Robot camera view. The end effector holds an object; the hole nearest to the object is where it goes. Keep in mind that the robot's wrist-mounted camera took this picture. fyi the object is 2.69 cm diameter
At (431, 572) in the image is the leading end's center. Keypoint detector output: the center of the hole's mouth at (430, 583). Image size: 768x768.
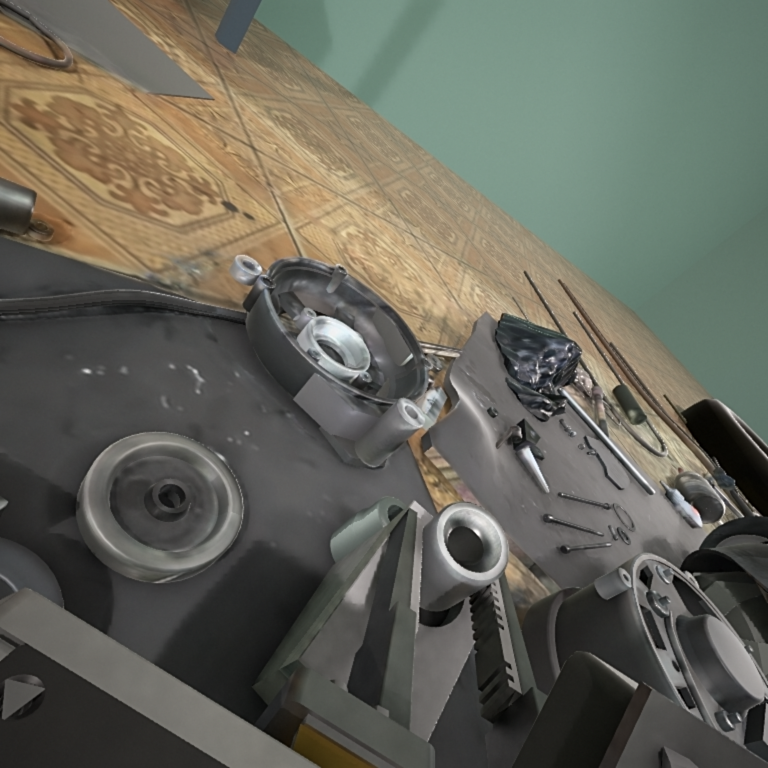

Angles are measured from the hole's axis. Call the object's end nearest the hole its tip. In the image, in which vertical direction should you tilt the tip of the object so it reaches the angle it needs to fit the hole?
Up

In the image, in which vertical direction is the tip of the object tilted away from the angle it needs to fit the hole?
Down

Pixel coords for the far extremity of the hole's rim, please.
(458, 567)

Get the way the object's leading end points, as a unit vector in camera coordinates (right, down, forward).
[-0.31, 0.60, 0.74]

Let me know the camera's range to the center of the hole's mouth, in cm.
19.1 cm

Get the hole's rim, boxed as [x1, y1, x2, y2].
[394, 544, 465, 627]

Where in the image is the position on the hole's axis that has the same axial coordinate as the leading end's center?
(432, 583)

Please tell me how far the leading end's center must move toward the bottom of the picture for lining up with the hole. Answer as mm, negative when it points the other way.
3

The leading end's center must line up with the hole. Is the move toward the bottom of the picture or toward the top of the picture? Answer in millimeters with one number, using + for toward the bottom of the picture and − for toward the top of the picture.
3

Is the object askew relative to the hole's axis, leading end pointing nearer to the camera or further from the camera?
further

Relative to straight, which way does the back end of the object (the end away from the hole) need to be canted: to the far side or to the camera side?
Far side

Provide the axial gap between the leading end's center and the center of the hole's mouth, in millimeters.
1 mm

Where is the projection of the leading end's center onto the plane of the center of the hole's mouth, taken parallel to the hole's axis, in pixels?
(429, 573)

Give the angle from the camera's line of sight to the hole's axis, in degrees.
30°

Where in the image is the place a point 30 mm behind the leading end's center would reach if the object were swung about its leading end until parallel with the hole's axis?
(471, 548)

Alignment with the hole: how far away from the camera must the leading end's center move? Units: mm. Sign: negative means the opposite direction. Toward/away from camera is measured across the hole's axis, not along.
-2

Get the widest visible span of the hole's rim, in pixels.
85 px

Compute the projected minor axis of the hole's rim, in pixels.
68 px
